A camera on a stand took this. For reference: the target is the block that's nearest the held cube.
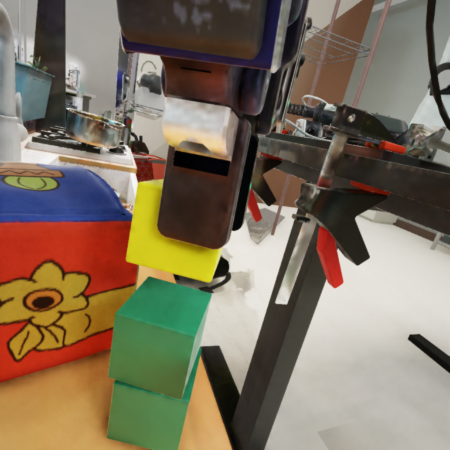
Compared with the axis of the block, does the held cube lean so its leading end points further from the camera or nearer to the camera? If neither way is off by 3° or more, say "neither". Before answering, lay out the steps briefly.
If it were straight, the held cube would be seen about 64° from end-on
It's seen about 69° from end-on
Its rear end leans 69 - 64 = 5° further from the camera, so its leading end points nearer to the camera
Answer: nearer

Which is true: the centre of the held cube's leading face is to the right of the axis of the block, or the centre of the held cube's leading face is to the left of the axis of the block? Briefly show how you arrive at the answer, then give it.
Leading end at (178, 259), block at (168, 301)
Gap along the axis ≈ 18.2 mm
Pushed straight on, it lands at (170, 300)
Its miss has a component of 1.7 px to the right
Scale that way ≈ 2.59 px/mm
Offset = 1.7 / 2.59 = 0.7 mm
Answer: right

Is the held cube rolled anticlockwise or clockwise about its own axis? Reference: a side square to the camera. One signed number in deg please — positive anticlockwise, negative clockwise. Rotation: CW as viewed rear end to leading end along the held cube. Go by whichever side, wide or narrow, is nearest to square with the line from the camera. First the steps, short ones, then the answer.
Across its leading end, its midline runs from (141, 249) to (216, 269)
Square to the camera, that would run from (139, 252) to (216, 266)
So it's rolled about 11° clockwise
Answer: -11

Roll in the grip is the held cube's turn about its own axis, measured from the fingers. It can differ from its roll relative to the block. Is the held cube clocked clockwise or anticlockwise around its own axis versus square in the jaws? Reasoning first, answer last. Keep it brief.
Across its leading end, its midline runs from (141, 249) to (216, 269)
Square in the fingers, that would run from (143, 248) to (215, 270)
So it's rolled about 6° anticlockwise
Answer: anticlockwise

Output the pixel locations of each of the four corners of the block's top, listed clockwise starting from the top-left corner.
(148, 274), (212, 293), (195, 336), (113, 312)

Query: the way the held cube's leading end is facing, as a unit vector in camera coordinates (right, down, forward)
[-0.23, 0.95, 0.21]

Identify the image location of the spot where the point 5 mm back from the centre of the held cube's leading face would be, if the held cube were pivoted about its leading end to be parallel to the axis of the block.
(180, 247)
